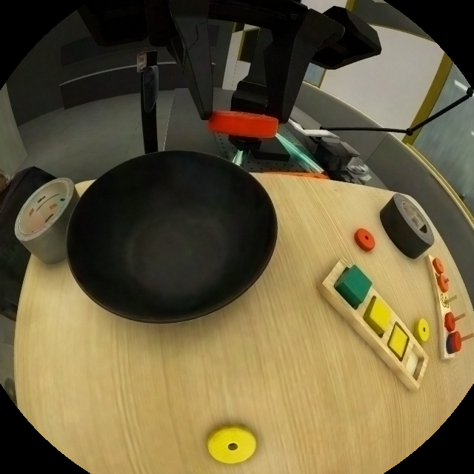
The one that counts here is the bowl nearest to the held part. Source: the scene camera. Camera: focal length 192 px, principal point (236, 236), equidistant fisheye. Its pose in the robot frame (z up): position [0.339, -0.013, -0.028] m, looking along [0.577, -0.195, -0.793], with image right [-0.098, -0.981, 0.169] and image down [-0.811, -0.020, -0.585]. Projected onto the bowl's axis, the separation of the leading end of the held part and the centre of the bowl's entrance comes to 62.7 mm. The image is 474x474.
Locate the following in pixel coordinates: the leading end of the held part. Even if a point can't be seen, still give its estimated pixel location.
(241, 131)
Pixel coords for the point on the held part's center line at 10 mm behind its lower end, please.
(243, 113)
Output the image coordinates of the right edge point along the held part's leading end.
(273, 134)
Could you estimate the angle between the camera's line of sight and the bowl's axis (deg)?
46°
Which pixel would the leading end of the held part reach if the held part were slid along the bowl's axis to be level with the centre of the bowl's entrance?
(226, 210)
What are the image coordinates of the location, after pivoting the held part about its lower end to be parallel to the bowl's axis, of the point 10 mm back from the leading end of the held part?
(245, 114)
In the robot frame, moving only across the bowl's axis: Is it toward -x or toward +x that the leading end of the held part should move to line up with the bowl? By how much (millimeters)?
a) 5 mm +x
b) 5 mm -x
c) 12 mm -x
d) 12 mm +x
a
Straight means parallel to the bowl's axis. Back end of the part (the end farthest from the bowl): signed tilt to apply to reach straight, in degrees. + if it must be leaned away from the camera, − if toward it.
-14°
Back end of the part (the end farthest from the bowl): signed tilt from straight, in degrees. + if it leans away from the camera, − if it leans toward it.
14°
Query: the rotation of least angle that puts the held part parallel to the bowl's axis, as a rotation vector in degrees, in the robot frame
[2, -14, 0]
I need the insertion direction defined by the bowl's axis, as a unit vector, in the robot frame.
[0.00, 0.00, -1.00]
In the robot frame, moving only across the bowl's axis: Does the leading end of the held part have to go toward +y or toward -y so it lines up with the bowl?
+y
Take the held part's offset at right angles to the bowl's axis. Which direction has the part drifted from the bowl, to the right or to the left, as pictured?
It has drifted to the right.
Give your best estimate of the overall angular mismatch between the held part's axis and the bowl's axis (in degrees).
14°
